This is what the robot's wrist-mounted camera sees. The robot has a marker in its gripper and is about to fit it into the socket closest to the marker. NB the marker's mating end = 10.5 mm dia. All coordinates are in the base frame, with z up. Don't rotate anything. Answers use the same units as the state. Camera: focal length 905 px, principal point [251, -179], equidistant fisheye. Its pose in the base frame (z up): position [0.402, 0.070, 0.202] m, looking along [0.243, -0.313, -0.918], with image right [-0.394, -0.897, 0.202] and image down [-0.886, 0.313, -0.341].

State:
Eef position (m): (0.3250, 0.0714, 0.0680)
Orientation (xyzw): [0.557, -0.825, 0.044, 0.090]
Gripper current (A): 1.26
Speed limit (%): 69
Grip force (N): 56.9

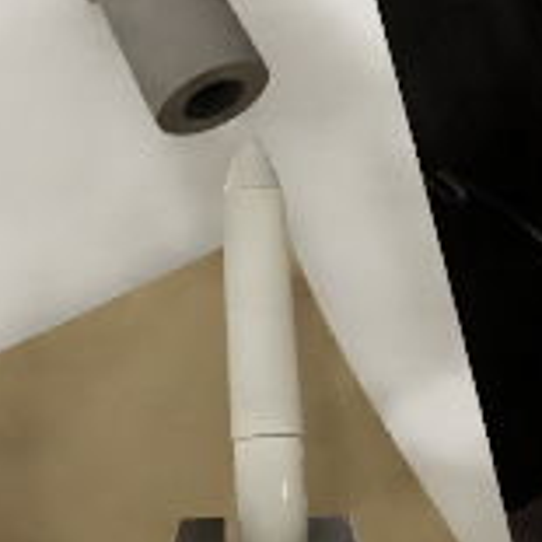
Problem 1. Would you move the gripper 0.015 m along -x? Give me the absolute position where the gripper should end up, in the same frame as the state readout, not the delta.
(0.3100, 0.0714, 0.0680)
